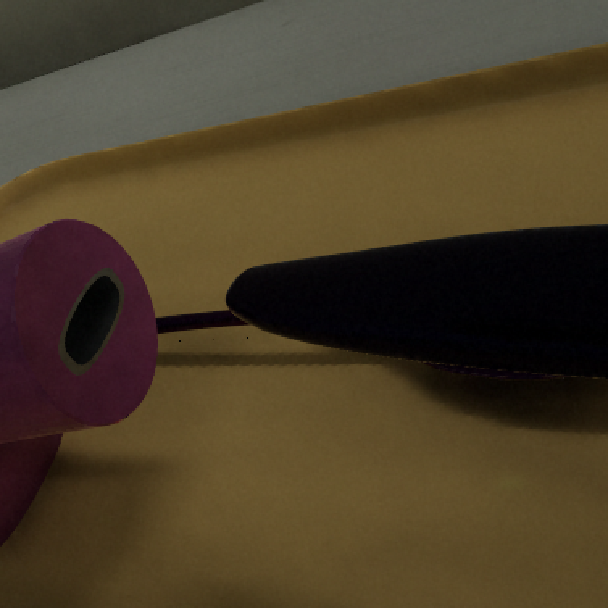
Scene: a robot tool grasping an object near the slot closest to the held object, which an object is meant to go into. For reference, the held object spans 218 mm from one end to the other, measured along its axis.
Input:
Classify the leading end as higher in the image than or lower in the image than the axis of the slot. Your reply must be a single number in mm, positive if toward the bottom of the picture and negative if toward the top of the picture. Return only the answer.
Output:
1.7
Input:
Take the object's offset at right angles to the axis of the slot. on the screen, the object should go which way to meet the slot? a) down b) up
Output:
b
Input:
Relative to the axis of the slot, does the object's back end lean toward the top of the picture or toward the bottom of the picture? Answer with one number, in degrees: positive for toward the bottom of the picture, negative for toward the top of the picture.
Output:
12
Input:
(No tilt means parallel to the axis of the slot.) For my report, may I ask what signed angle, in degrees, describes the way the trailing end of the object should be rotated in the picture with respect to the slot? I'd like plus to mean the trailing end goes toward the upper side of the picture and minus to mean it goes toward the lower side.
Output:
+12°
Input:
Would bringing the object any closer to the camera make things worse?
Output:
Yes
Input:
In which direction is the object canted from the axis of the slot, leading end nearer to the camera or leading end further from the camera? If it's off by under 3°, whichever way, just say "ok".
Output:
Further
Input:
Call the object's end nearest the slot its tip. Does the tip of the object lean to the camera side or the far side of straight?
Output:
It leans to the far side, by 16°.
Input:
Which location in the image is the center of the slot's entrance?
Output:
(93,318)
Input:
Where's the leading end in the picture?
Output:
(233,290)
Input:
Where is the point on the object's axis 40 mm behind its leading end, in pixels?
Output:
(526,295)
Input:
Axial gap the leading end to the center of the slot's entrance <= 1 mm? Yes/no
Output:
No
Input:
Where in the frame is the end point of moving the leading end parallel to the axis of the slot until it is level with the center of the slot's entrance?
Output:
(77,333)
